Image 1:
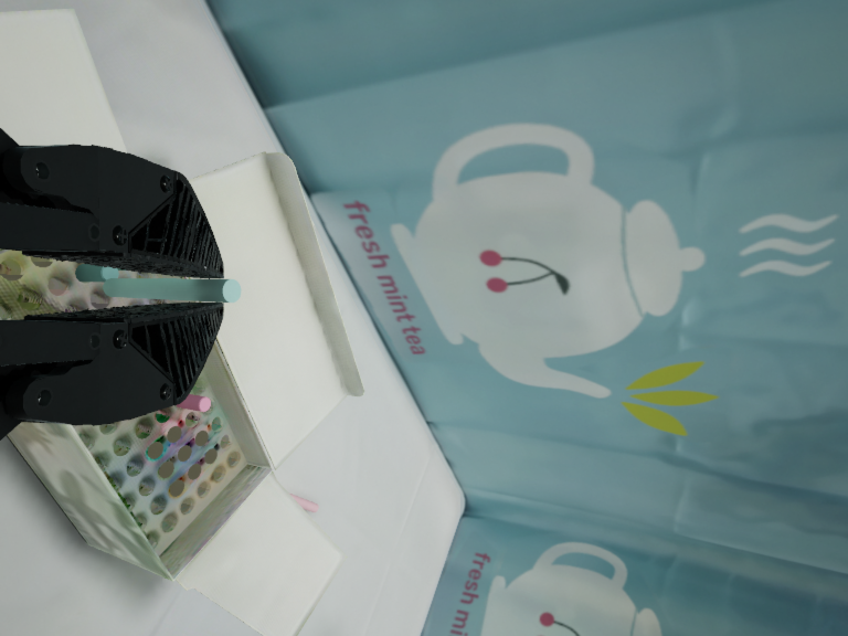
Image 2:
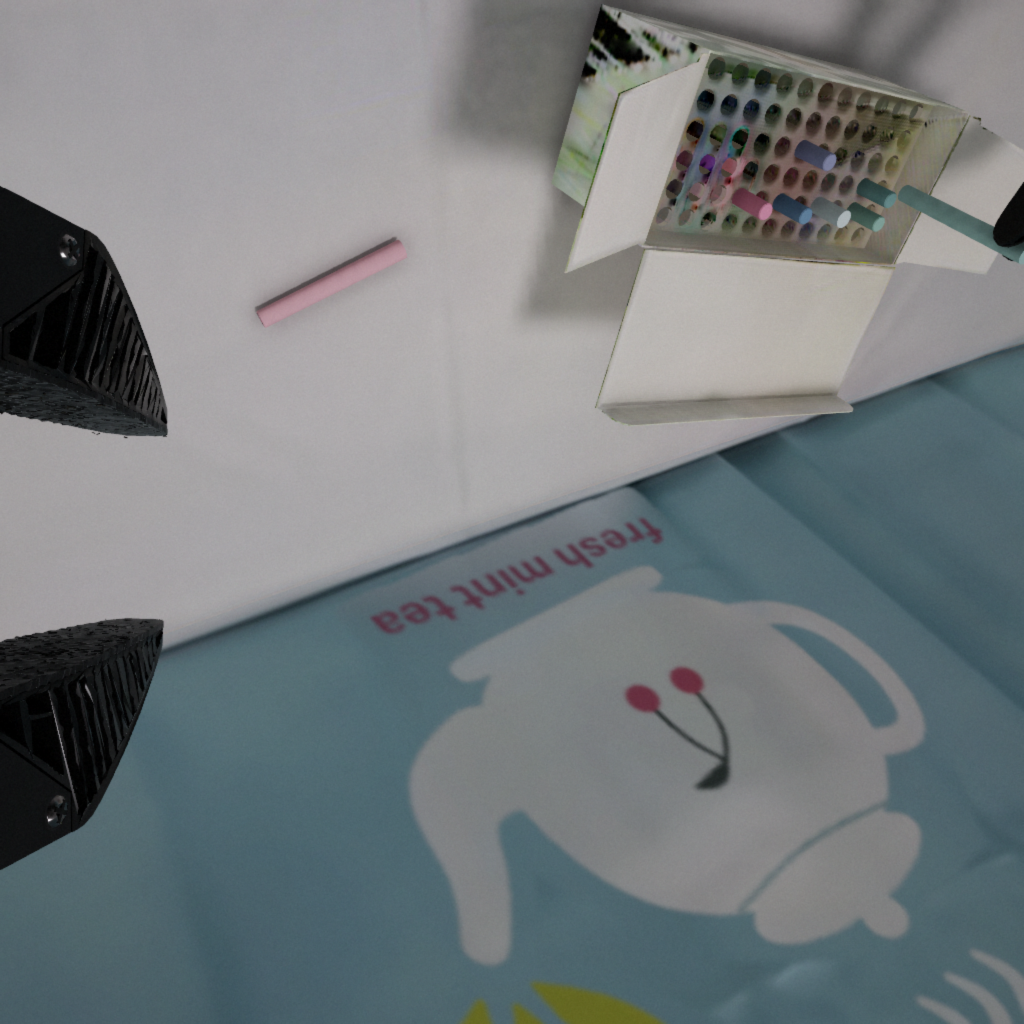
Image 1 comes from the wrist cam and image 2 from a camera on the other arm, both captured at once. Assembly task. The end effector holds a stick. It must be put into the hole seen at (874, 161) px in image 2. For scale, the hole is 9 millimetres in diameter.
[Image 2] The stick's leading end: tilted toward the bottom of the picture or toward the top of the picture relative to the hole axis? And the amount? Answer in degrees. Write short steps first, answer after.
Leading end at (903, 192)
50 mm back along its center line: (987, 235)
If it were straight, that would be at (989, 233)
The difference has a component of 2.0 px toward the bottom of the picture
At about 2.54 px/mm, that's 2.0 / 2.54 = 0.8 mm
Its tail end leans asin(0.8 / 50) = 1° that way, so its leading end points toward the top of the picture
Answer: 1° up
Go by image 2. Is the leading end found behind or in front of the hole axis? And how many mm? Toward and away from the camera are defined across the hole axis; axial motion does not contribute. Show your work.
Image 2: leading end at (903, 192), hole at (874, 161)
Image 1: leading end at (111, 287), hole at (59, 285)
Let g be the gap along the axis, d the offset away from image 2's camera, and s the offset downward in image 2
s ≈ 6.8 mm
In image 2 it looks 19.1 mm out along the axis: 0.8 g + 0.59 d = 19.1
In image 1 it looks 0.1 mm across the axis (down is positive): -0.94 d - 0.33 s = 0.1
Solving: g = 25.7 mm, d = -2.5 mm
Answer: 2.5 mm in front
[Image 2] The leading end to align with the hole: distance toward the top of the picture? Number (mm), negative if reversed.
6.8
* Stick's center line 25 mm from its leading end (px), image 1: (150, 288)
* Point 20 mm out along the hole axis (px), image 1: (85, 286)
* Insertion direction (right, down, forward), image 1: [-0.88, -0.04, 0.47]
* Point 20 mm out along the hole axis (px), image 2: (905, 175)
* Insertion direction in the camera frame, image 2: [-0.48, -0.59, 0.64]
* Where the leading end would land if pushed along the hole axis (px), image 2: (864, 173)
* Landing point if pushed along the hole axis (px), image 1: (77, 286)
